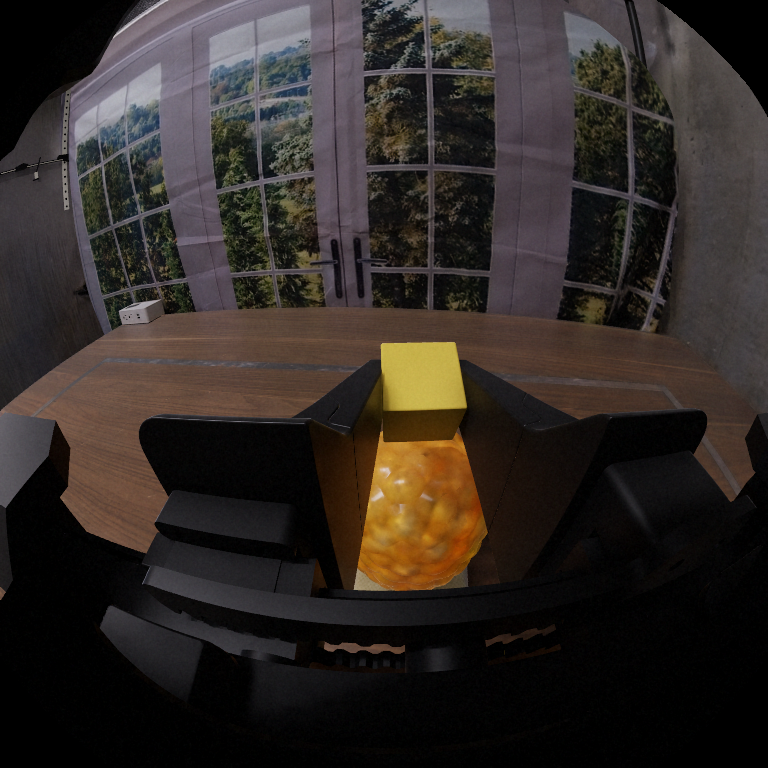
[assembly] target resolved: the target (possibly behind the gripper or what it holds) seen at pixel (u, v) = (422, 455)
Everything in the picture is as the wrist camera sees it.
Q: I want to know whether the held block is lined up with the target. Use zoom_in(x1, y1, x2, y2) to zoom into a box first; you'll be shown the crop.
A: zoom_in(290, 320, 560, 590)
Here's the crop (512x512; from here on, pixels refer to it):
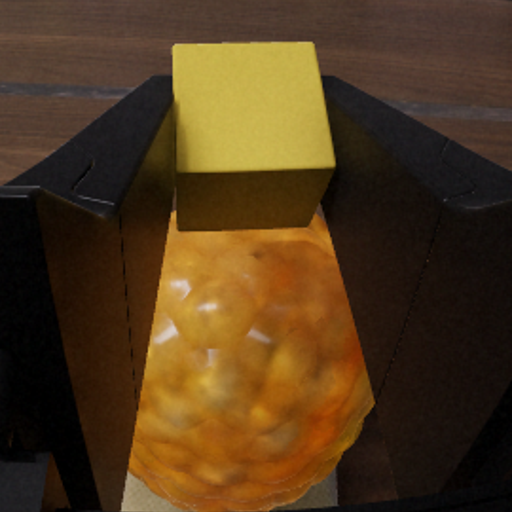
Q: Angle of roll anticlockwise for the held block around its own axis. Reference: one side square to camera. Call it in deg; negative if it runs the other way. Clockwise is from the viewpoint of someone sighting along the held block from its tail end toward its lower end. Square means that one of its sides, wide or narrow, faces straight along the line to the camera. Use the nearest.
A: 13
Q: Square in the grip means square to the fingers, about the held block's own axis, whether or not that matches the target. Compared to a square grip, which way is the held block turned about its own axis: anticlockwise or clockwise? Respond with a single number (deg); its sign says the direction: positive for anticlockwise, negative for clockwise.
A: 2
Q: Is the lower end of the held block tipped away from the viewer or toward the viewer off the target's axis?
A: Away
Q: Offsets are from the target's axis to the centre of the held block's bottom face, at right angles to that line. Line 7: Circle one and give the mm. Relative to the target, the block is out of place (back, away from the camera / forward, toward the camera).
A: Forward, toward the camera, 9.1 mm
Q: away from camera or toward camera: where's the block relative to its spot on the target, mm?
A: toward camera, 9.1 mm
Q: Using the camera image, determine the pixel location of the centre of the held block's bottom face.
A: [239, 172]
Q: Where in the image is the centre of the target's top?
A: [250, 257]
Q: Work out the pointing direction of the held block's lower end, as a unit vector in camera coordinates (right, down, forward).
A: [0.01, 0.53, 0.85]
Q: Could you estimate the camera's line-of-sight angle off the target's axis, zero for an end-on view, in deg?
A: 46
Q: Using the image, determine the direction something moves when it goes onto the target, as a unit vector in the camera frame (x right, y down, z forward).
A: [0.03, 0.85, 0.52]
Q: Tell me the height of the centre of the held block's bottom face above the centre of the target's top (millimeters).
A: 31.3
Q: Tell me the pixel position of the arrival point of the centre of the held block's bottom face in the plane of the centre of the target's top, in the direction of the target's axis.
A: [234, 284]
